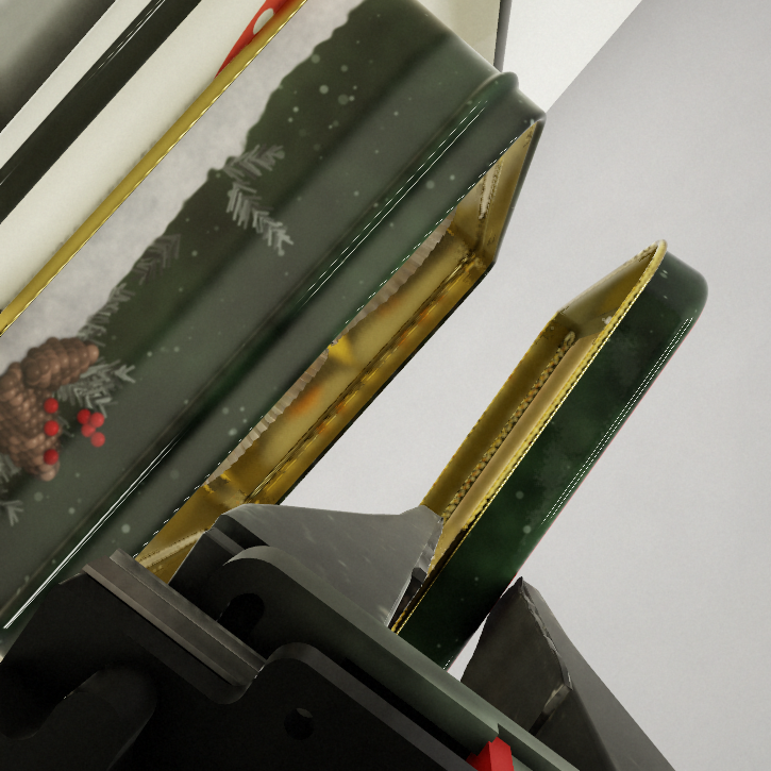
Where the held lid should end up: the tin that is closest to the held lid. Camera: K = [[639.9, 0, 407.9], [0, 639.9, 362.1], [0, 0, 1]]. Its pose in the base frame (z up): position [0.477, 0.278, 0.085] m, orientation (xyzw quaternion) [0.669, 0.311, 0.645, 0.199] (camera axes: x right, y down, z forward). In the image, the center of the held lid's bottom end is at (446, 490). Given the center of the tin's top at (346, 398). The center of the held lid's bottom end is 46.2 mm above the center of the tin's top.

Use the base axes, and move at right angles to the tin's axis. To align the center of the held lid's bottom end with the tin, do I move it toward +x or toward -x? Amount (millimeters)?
Can't tell exactly from this view: somewhere between 20.0 mm -x and 7.0 mm -x. A closer look or another angle would help.
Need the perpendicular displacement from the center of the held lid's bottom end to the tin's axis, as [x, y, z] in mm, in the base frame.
[-11.0, -0.4, 0.0]
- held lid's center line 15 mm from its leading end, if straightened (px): (478, 520)
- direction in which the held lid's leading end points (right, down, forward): [-0.81, -0.57, 0.08]
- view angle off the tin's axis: 83°
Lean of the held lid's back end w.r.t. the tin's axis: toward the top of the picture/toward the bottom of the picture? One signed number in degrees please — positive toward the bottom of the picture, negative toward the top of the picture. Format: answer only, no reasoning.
-7
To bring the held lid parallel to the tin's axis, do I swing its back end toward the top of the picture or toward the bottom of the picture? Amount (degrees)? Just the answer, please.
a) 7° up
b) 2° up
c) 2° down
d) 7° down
d
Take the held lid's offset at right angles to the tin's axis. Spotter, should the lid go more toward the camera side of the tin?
Yes
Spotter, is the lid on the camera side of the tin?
No
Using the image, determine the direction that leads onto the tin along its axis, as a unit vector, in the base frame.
[0.00, 0.00, -1.00]
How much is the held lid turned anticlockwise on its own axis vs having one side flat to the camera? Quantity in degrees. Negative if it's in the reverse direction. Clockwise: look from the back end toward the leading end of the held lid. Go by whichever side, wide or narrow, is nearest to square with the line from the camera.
9
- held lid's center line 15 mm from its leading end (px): (481, 515)
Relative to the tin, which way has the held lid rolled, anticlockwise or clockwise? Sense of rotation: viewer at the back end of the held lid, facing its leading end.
anticlockwise
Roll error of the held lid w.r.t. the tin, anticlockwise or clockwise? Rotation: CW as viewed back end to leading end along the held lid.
anticlockwise
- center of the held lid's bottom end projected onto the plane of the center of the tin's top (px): (348, 401)
